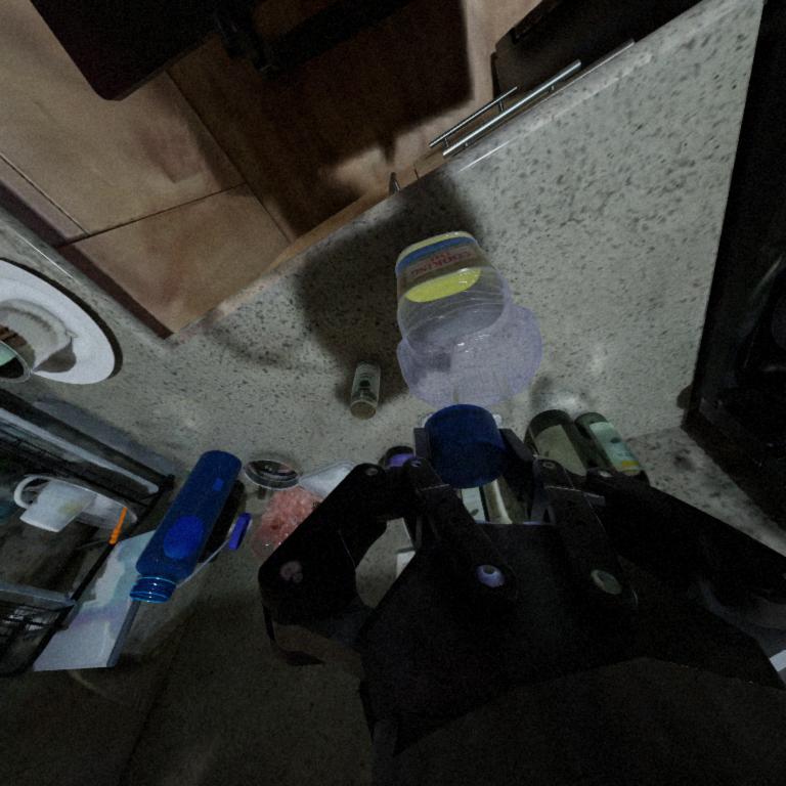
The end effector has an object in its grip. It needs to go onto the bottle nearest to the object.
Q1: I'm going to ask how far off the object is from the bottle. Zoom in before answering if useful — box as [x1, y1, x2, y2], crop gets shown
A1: [400, 330, 590, 520]
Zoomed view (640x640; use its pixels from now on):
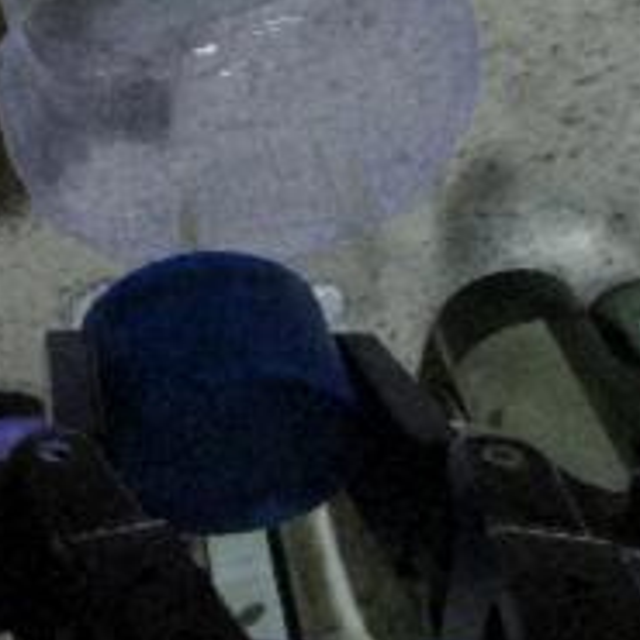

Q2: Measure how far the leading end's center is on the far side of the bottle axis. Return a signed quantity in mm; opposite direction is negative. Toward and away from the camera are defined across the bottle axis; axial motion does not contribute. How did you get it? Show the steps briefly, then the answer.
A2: Leading end at [196, 334], bottle at [291, 279]
Gap along the axis ≈ 14.9 mm
Pushed straight on, it lands at [184, 272]
Its miss has a component of 30.2 px closer to the camera
Scale that way ≈ 3.71 px/mm
Offset = 30.2 / 3.71 = 8.1 mm
Answer: -8.1

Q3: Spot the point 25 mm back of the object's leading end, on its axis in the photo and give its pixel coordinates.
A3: [225, 458]

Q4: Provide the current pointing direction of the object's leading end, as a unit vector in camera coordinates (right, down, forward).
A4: [-0.01, -0.67, 0.75]

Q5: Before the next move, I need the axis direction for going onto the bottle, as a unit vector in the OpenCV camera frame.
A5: [0.02, -0.67, 0.74]

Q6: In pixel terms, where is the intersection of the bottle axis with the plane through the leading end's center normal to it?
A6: [310, 341]

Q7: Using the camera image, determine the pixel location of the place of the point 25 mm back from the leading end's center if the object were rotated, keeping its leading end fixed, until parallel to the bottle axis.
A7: [221, 458]

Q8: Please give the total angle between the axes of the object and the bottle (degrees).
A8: 2 degrees
